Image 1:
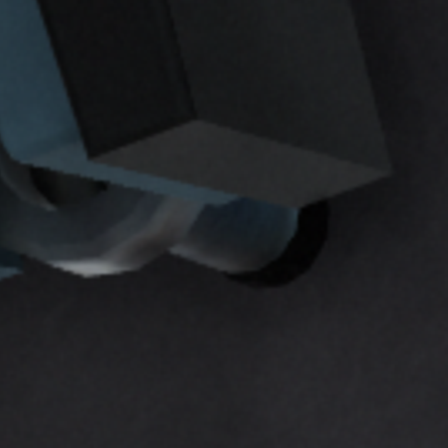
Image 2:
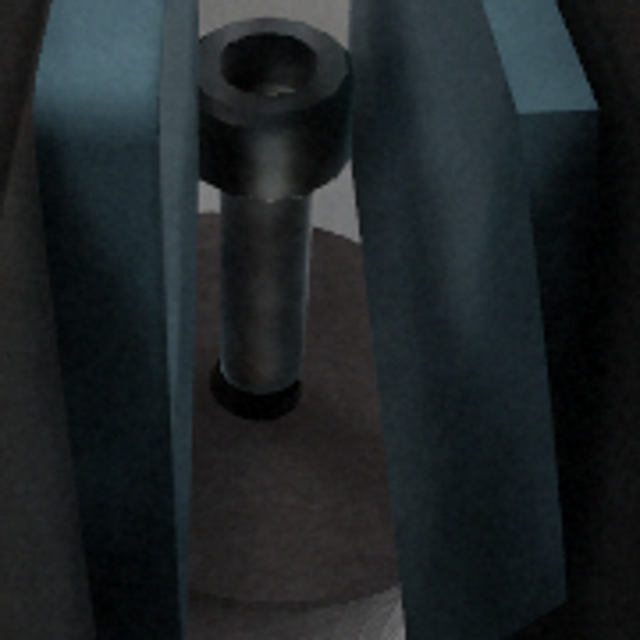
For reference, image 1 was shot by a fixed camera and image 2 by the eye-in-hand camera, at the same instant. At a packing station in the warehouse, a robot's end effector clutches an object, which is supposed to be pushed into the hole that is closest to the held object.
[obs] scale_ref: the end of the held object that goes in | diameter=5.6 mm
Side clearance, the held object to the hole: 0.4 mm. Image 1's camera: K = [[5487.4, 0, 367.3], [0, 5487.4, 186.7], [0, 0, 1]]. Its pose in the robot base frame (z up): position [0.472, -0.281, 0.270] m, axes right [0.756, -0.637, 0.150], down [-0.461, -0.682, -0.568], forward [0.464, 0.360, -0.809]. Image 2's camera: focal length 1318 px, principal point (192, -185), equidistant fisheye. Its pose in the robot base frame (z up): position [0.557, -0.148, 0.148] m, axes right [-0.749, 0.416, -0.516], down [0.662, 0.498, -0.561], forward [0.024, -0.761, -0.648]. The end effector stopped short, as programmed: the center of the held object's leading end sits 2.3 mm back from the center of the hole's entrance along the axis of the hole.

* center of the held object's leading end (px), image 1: (241, 212)
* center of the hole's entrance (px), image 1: (264, 218)
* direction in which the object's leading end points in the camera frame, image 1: [0.26, 0.11, 0.96]
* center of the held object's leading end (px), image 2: (261, 366)
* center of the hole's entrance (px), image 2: (255, 384)
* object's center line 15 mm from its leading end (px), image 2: (265, 208)
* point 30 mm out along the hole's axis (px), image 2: (349, 37)
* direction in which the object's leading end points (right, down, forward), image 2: [0.02, 0.89, 0.45]
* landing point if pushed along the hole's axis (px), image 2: (255, 386)
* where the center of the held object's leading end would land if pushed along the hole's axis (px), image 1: (262, 214)
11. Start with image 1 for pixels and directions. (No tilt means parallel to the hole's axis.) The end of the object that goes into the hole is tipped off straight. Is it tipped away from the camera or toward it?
away
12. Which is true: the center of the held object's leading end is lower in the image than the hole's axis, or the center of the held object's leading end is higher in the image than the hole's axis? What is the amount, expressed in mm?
0.1 mm higher
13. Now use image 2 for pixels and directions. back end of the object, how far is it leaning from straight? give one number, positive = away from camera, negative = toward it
-3°
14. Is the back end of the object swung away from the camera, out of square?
No
